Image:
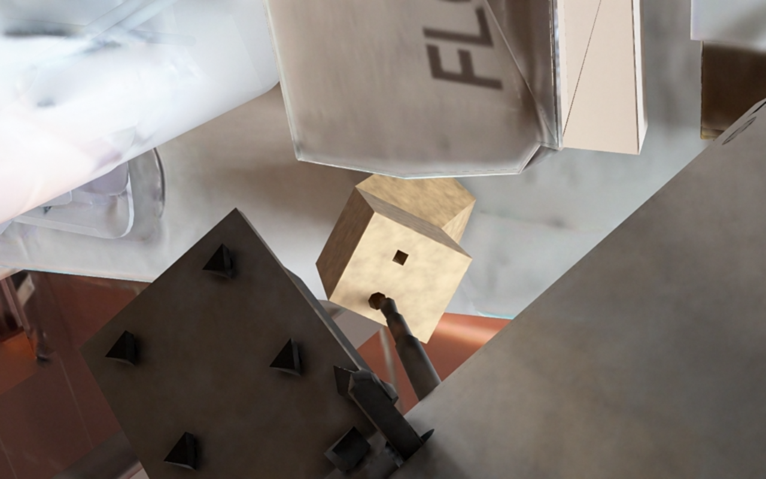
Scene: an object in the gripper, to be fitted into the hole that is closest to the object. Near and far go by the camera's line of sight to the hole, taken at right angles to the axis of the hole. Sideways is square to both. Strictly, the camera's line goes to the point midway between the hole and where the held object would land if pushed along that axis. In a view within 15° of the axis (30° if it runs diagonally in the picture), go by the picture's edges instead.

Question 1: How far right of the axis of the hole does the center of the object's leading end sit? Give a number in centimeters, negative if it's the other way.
0.3

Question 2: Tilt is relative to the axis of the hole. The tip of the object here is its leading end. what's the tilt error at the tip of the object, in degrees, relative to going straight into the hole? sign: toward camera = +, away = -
-2°

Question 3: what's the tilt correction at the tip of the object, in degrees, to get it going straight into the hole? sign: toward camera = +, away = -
+2°

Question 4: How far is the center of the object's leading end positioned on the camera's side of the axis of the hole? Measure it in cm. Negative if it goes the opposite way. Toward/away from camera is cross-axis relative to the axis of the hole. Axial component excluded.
-0.2

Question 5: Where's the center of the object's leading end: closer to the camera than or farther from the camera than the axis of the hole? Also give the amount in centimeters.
0.2 cm farther
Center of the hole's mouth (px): [377, 301]
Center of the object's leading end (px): [387, 304]
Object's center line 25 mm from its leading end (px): [397, 325]
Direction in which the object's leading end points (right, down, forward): [-0.15, -0.23, 0.96]
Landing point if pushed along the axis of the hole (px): [385, 301]
